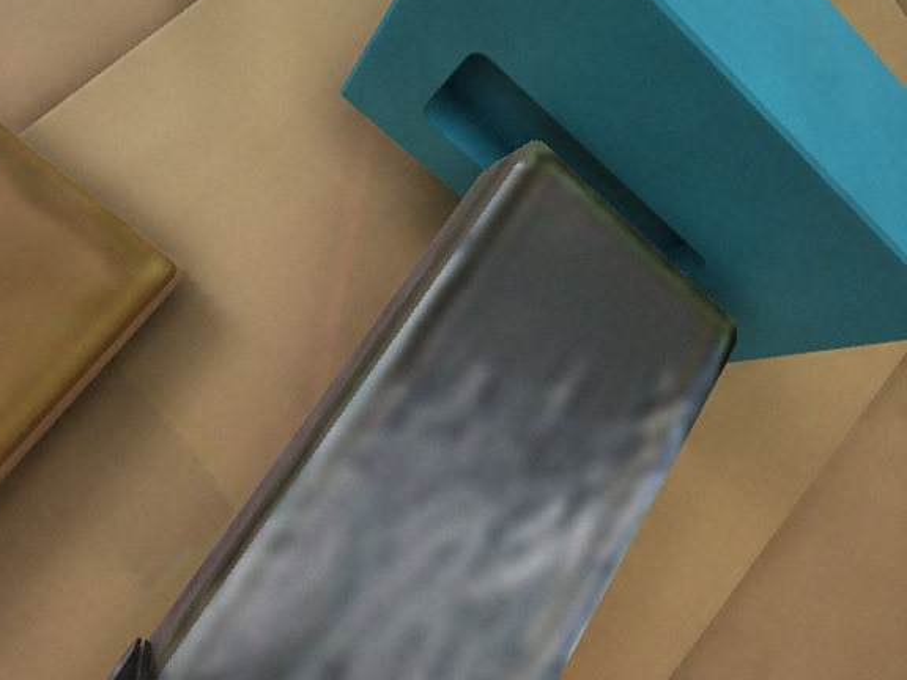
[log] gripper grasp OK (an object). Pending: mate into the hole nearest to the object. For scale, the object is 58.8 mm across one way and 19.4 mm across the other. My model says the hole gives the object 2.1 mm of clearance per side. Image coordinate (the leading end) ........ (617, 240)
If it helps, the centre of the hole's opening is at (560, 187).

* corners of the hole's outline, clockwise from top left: (475, 45), (712, 266), (624, 293), (418, 112)
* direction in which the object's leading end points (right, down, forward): [0.56, -0.79, 0.23]
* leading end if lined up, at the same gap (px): (553, 201)
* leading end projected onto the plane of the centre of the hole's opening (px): (624, 226)
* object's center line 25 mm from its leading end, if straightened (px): (570, 339)
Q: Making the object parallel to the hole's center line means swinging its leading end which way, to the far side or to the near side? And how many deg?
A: 10° to the far side
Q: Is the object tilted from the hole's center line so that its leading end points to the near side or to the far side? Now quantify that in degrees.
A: 10° to the near side
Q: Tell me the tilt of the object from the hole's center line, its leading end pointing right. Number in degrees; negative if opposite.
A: +5
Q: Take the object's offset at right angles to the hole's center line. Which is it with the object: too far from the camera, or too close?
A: Too far from the camera, 3 mm.
